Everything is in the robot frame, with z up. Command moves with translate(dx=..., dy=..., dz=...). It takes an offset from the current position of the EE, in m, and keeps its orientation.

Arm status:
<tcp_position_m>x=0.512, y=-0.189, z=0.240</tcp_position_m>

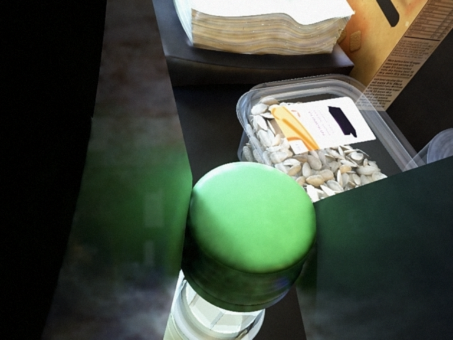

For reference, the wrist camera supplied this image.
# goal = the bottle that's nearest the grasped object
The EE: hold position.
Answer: translate(dx=0.000, dy=0.000, dz=0.000)
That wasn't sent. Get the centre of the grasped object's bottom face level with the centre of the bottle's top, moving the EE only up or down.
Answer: translate(dx=0.000, dy=0.000, dz=-0.013)
